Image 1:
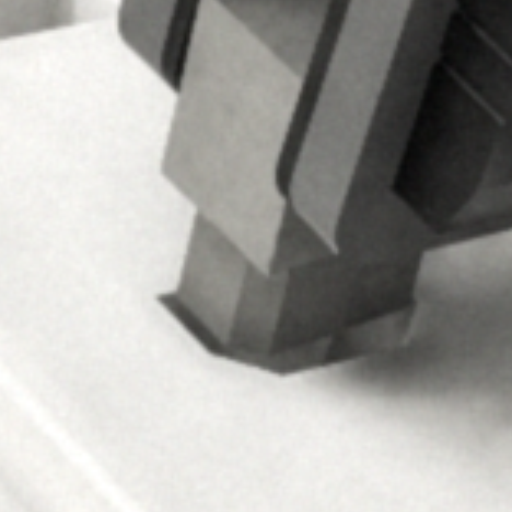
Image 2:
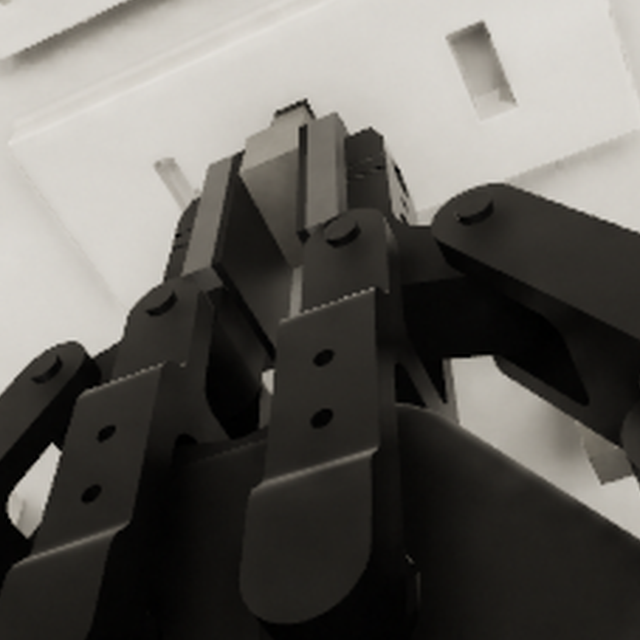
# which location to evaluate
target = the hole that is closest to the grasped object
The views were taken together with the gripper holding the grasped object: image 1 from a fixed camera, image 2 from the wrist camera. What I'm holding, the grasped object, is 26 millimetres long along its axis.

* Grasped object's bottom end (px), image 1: [303, 297]
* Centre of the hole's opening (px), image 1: [302, 313]
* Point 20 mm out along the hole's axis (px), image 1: [381, 77]
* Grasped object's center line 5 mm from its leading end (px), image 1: [318, 240]
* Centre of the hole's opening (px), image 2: [303, 147]
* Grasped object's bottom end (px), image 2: [304, 149]
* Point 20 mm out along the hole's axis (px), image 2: [301, 201]
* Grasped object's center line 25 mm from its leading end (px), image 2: [295, 208]
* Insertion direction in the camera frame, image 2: [0.03, -0.56, 0.83]
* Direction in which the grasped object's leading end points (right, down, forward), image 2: [0.08, -0.48, 0.87]
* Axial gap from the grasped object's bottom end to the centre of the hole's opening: 1 mm
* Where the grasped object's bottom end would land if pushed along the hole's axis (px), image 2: [304, 146]
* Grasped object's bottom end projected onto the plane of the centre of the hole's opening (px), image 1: [299, 310]

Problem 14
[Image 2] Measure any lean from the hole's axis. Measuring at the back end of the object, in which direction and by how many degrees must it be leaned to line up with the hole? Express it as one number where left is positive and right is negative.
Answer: -3°

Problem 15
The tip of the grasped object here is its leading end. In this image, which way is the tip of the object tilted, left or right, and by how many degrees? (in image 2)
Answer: Right, 3 degrees

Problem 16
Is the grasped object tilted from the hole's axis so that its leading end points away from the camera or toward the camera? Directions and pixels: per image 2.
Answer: Away
